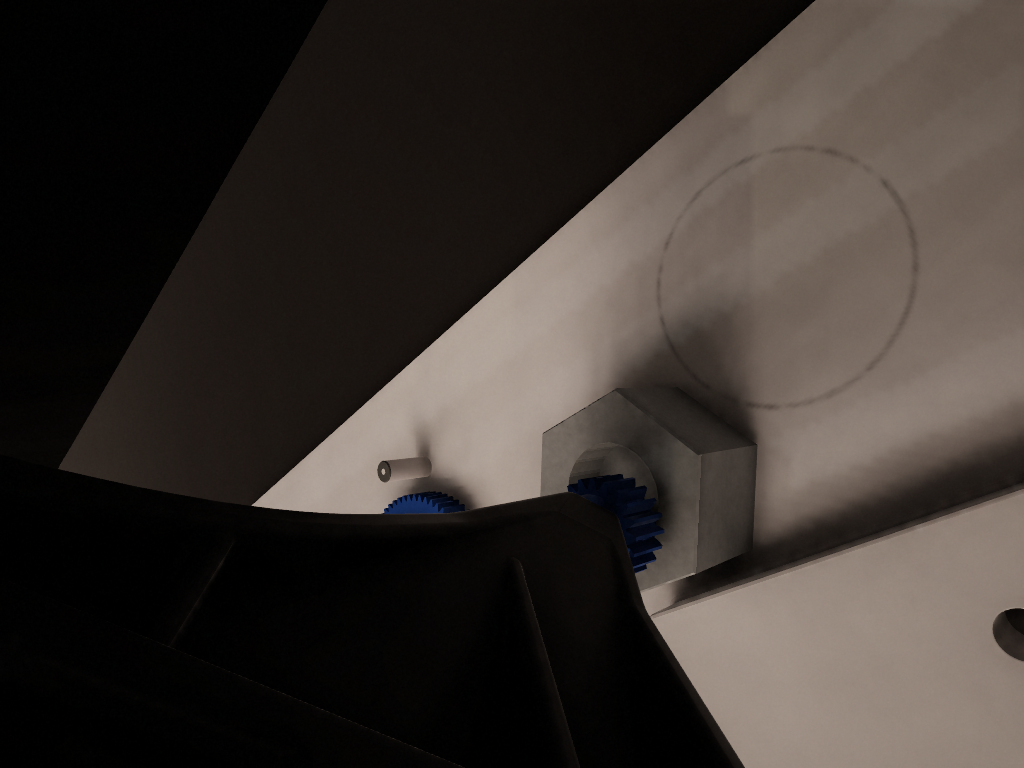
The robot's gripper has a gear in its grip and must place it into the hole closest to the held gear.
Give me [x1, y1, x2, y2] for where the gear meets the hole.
[500, 390, 760, 650]
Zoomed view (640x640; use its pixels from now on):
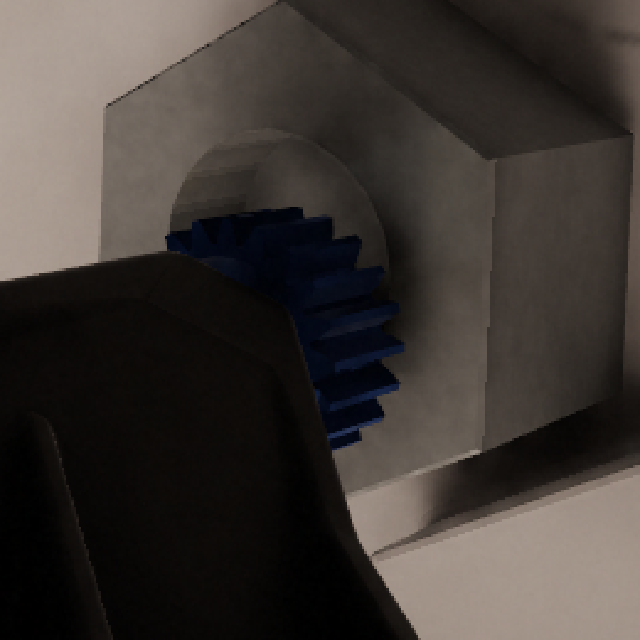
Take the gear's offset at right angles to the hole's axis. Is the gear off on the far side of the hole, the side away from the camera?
No
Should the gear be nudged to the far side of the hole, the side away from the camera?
Yes
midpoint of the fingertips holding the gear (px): (159, 353)
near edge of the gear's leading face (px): (399, 305)
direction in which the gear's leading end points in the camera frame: [0.69, 0.01, 0.72]
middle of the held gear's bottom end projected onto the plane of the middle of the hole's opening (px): (324, 321)
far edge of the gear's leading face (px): (205, 350)
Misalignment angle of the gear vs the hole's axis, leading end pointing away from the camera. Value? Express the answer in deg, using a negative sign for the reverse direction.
0
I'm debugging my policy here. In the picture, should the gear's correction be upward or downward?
Upward
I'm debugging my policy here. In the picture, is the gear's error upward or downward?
Downward
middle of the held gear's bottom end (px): (297, 329)
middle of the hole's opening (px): (272, 263)
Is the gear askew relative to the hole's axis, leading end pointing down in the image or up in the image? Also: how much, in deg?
1° down
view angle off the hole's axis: 36°
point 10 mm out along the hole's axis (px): (209, 277)
